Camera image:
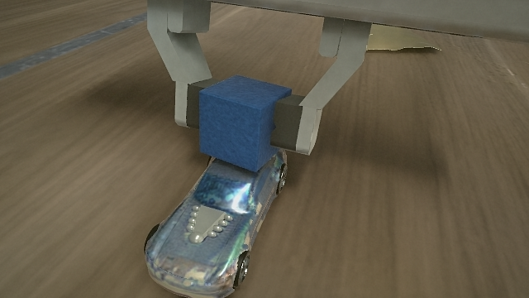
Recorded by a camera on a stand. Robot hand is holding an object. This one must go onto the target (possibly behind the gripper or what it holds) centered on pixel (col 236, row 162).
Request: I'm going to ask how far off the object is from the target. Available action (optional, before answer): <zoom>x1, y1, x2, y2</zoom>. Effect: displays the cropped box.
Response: <zoom>130, 50, 280, 200</zoom>
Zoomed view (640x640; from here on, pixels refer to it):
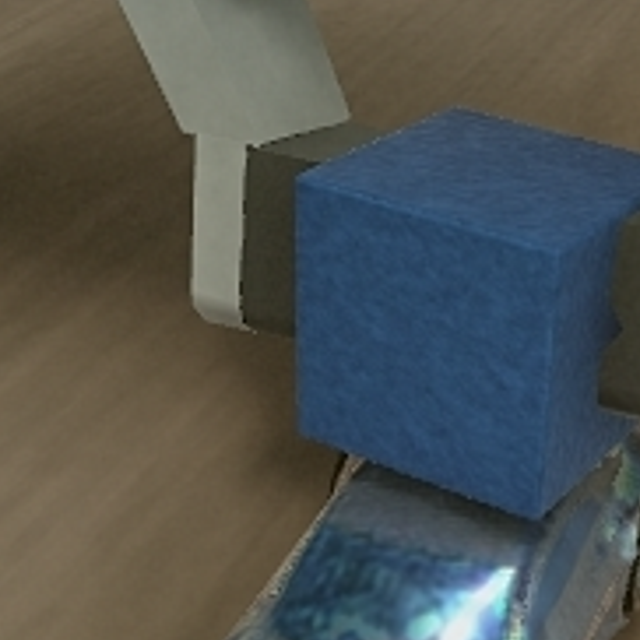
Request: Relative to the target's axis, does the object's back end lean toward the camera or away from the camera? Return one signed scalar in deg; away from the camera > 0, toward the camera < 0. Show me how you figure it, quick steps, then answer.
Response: Leading end at (485, 421)
20 mm back along its center line: (497, 222)
If it were straight, that would be at (489, 230)
The difference has a component of 10.1 px away from the camera
At about 5.41 px/mm, that's 10.1 / 5.41 = 1.9 mm
Its back end leans asin(1.9 / 20) = 5° that way, so its leading end points toward the camera
So: +5
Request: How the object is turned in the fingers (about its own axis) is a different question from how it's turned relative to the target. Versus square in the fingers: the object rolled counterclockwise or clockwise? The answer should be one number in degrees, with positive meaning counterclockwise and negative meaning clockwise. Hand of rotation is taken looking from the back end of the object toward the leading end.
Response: -10
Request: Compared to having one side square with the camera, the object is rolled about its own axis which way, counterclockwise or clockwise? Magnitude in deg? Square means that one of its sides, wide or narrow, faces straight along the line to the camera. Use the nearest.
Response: clockwise, 29°
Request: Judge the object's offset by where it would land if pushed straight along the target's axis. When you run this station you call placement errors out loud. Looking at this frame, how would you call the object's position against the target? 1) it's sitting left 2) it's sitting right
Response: 2
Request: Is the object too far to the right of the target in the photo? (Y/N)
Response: Y
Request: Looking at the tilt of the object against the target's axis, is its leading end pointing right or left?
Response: left
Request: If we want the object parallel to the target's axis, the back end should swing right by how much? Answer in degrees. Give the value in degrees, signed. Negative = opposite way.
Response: -2
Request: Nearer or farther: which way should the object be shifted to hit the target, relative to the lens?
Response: Nearer
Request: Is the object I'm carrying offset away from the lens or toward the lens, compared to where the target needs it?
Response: It's offset away from the lens.
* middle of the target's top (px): (455, 478)
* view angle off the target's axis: 52°
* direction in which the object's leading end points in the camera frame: [-0.08, 0.87, 0.49]
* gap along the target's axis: 2.0 mm
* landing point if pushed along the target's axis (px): (484, 438)
